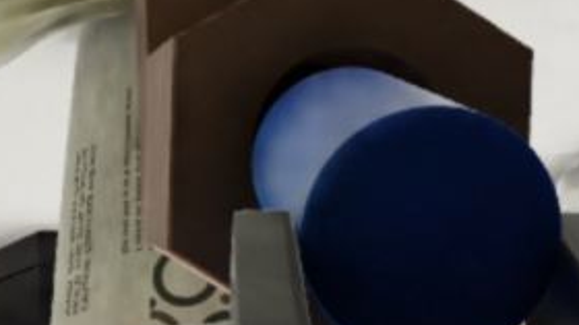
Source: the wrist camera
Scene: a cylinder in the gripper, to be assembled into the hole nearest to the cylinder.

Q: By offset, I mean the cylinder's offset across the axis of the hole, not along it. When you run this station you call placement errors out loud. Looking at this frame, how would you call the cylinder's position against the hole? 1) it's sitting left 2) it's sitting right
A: 1
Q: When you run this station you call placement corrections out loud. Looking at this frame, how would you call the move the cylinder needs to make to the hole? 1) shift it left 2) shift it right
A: 2
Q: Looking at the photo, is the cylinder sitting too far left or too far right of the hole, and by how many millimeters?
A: Too far left, 2.3 mm
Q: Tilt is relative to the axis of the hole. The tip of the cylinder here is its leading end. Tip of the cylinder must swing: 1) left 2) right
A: 1
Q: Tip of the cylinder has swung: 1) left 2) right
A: 2
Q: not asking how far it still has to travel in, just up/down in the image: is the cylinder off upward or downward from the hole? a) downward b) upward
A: a
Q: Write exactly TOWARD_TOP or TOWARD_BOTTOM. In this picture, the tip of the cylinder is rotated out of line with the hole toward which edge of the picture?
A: TOWARD_TOP
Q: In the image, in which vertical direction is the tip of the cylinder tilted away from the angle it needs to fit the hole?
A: Up
